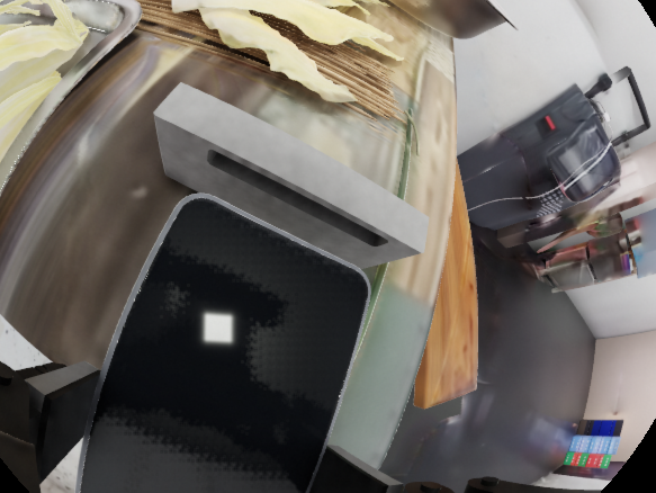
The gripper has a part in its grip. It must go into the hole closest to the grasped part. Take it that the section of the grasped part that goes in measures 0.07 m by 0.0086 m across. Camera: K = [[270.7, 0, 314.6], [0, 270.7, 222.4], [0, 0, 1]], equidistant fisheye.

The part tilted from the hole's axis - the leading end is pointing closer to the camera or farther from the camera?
farther
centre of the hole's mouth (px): (300, 202)
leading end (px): (286, 235)
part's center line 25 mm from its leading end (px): (258, 307)
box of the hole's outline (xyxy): [206, 147, 391, 247]
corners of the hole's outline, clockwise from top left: (208, 147), (391, 241), (374, 247), (206, 162)
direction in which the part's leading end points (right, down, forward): [0.29, -0.83, 0.47]
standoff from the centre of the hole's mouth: 1.32 cm
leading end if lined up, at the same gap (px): (287, 235)
